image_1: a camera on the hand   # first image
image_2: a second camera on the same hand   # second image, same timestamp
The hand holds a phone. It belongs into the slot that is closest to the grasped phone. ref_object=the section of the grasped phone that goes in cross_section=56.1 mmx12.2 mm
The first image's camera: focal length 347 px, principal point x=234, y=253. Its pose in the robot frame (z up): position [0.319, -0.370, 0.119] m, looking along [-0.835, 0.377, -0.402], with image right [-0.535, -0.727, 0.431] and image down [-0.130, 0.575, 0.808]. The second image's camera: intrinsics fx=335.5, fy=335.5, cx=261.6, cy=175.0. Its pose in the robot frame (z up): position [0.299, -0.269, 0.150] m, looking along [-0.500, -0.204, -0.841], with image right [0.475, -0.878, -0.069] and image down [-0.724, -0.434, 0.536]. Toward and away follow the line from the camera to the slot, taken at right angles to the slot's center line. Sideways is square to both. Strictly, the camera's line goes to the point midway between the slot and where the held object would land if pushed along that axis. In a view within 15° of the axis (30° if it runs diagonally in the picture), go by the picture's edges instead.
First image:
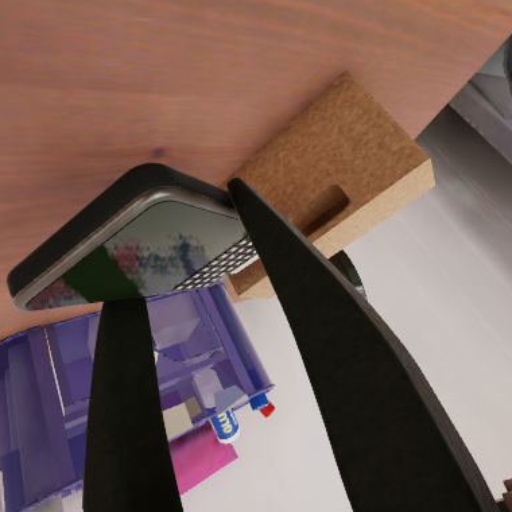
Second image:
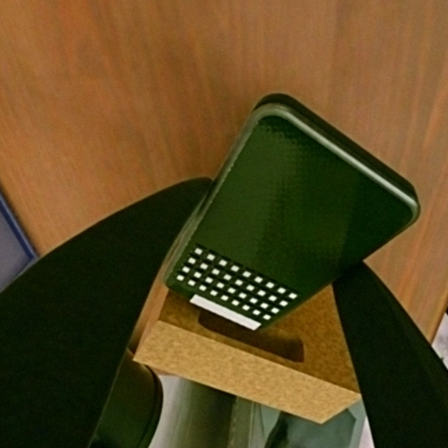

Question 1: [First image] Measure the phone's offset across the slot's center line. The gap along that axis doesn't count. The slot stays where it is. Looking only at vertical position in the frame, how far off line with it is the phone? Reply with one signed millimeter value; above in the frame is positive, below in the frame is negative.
-19 mm
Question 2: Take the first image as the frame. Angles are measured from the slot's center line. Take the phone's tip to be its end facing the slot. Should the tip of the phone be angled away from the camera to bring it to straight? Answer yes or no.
no
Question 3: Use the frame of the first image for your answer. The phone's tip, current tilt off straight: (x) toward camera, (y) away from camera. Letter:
y
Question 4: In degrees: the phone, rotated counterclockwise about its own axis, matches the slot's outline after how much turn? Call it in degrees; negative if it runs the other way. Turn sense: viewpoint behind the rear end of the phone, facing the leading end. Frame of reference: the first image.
3
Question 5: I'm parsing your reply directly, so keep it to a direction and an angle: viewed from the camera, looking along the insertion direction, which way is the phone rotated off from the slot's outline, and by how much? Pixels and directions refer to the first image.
clockwise 3°
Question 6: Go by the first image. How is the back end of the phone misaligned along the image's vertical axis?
Tilted down
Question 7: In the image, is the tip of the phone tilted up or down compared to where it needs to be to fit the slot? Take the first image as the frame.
up
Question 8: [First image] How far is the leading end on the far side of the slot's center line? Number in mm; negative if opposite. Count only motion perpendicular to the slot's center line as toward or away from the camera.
16
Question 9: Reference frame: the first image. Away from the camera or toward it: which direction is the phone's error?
Away from the camera.
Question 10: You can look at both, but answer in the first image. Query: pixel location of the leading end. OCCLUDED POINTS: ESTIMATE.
x=248, y=252
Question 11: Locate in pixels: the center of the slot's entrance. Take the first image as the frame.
x=295, y=229
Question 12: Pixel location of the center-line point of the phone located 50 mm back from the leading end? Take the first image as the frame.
x=189, y=249
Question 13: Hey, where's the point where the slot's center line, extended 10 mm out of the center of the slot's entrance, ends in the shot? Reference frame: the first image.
x=287, y=225
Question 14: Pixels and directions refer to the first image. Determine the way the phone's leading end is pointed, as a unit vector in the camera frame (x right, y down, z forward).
[0.49, 0.02, 0.87]
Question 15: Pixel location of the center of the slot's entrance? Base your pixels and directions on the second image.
x=253, y=332
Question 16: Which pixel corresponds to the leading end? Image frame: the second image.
x=215, y=301
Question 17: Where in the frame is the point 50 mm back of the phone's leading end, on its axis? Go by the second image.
x=263, y=244
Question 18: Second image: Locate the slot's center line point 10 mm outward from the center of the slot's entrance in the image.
x=263, y=322
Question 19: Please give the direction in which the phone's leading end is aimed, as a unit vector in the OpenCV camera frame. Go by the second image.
[-0.45, 0.66, 0.60]
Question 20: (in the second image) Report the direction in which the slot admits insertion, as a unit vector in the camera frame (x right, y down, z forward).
[-0.47, 0.72, 0.50]
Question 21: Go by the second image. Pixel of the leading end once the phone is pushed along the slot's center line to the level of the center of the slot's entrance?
x=208, y=311
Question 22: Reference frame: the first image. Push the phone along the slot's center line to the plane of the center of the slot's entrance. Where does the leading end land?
x=256, y=254
